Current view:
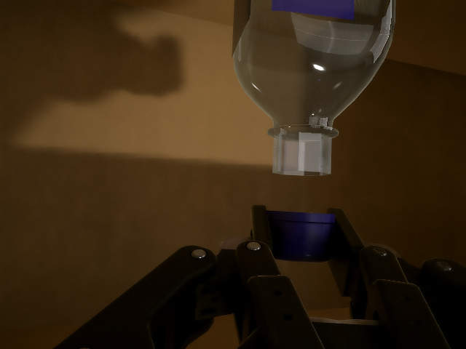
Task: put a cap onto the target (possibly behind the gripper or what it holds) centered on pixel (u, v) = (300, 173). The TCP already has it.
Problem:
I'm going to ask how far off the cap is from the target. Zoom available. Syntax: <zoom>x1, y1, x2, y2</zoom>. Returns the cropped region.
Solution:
<zoom>240, 150, 370, 280</zoom>
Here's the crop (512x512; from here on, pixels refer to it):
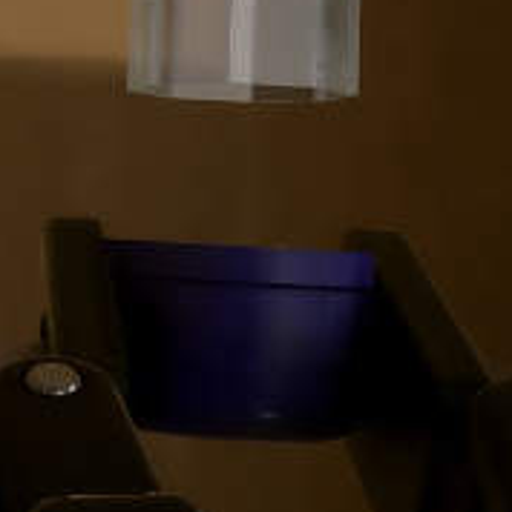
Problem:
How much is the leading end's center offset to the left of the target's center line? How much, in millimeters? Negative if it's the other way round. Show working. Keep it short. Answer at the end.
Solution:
Leading end at (231,245), target at (239,93)
Gap along the axis ≈ 17.3 mm
Pushed straight on, it lands at (235,91)
Its miss has a component of 4.1 px left
Scale that way ≈ 9.03 px/mm
Offset = 4.1 / 9.03 = 0.5 mm
=> 0.5
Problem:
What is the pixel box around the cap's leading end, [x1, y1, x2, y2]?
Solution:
[92, 237, 375, 253]
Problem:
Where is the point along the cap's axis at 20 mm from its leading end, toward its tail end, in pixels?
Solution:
(224,427)
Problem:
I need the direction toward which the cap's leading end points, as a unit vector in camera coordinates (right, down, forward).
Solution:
[0.06, -0.99, 0.09]
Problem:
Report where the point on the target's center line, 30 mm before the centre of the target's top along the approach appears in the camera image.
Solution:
(232,359)
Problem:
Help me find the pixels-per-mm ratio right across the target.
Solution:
9.0
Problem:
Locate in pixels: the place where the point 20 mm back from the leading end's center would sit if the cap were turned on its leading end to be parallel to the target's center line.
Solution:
(226,427)
